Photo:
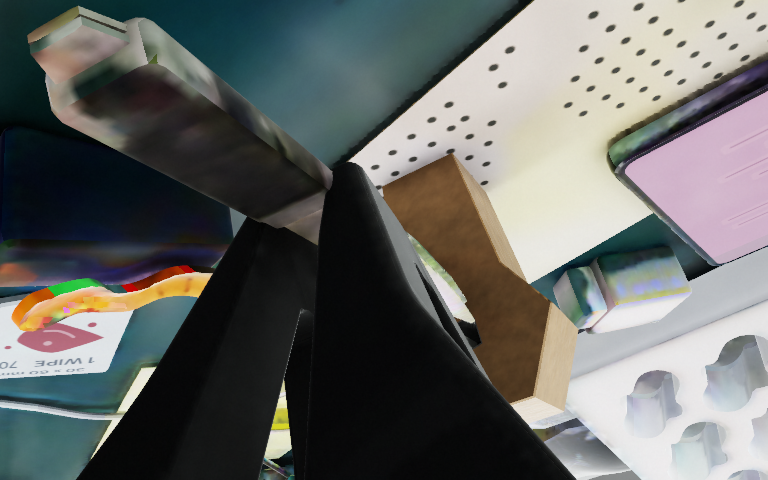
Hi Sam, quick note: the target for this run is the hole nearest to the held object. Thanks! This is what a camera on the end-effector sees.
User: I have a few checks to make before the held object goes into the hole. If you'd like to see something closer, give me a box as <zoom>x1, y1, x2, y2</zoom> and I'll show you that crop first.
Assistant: <zoom>370, 250, 510, 390</zoom>
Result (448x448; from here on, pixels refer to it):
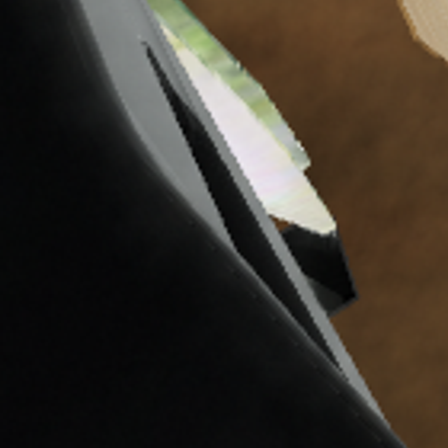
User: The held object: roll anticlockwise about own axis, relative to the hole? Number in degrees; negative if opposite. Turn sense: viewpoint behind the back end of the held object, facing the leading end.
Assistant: +3
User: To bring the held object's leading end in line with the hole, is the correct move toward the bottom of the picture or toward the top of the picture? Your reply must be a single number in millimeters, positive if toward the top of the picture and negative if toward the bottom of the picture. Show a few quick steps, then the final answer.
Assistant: Leading end at [315, 194], hole at [307, 272]
Gap along the axis ≈ 9.1 mm
Pushed straight in, it lands at [352, 220]
Its miss has a component of 46.7 px toward the top of the picture
Scale that way ≈ 11.69 px/mm
Offset = 46.7 / 11.69 = 4.0 mm
Answer: -4.0
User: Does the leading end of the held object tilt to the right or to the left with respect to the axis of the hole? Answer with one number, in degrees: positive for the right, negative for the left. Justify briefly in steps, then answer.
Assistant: Leading end at [315, 194]
20 mm back along its center line: [262, 158]
If it were straight, that would be at [220, 129]
The difference has a component of 39.1 px to the right
At about 13.04 px/mm, that's 39.1 / 13.04 = 3.0 mm
Its back end leans asin(3.0 / 20) = 9° that way, so its leading end points to the left
Answer: -9
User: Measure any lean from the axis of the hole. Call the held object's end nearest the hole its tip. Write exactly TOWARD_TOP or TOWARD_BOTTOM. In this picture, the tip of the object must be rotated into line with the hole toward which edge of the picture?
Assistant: TOWARD_BOTTOM
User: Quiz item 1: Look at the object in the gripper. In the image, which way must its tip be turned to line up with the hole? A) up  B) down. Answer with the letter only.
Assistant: B
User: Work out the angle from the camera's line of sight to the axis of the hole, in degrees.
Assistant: 23°
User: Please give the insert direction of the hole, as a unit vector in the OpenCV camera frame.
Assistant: [0.45, 0.32, 0.83]
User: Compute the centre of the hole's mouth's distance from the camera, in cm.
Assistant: 18.5 cm
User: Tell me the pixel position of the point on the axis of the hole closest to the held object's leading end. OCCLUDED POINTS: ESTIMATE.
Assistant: [268, 249]
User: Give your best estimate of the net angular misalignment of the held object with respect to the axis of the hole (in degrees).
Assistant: 11°
